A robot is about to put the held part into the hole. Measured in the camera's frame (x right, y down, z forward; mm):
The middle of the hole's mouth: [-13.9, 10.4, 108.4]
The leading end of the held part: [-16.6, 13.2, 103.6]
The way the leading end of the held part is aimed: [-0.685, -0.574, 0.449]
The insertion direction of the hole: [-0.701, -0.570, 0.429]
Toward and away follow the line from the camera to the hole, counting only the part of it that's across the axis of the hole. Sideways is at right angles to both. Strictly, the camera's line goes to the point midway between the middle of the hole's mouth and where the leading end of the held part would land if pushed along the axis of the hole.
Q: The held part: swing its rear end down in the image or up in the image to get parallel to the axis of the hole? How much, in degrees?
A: up, 1.0 deg
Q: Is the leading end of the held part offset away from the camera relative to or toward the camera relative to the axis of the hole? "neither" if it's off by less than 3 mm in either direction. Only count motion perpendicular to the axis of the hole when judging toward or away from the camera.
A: toward
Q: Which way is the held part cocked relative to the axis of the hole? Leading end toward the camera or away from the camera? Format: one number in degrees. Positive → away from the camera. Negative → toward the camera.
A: 1.1
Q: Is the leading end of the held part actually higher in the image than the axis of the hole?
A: no
